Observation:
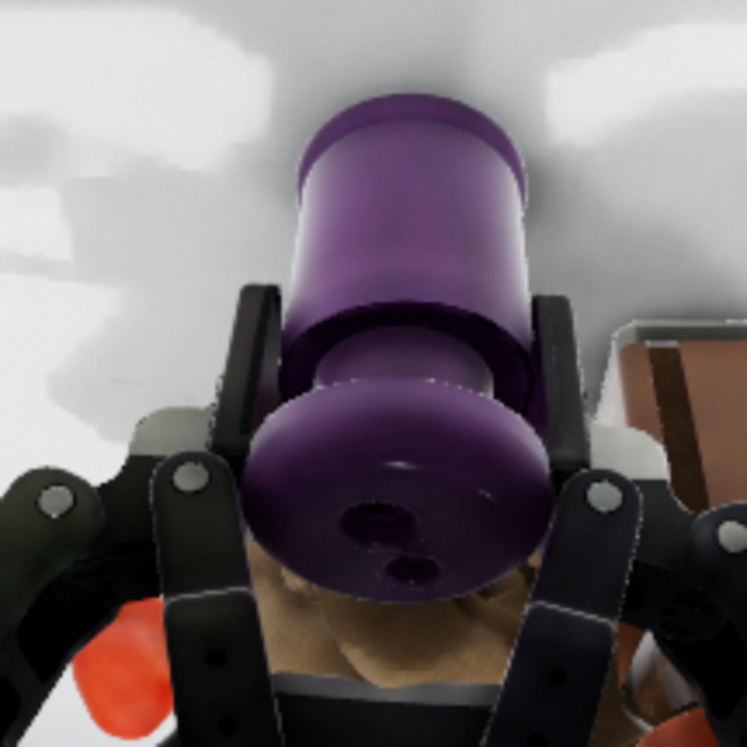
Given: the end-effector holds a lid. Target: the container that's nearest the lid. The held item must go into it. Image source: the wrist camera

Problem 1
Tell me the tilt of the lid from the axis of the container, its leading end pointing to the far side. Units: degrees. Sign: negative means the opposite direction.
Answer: 2

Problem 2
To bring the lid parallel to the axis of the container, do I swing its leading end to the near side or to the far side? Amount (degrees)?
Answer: Near side, 2 degrees

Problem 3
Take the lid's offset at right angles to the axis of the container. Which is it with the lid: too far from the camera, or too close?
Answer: Too close to the camera, 1.9 mm.

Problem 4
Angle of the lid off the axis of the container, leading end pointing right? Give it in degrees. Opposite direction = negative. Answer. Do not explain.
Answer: 1
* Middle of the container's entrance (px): (406, 390)
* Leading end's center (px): (403, 388)
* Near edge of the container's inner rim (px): (409, 307)
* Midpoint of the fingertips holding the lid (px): (405, 316)
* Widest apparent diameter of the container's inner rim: 239 px
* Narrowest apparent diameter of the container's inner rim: 152 px
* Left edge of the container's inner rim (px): (286, 387)
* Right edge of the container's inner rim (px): (526, 392)
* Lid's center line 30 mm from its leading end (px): (393, 544)
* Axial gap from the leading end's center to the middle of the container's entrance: 1.1 mm
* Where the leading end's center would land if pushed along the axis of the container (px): (403, 383)
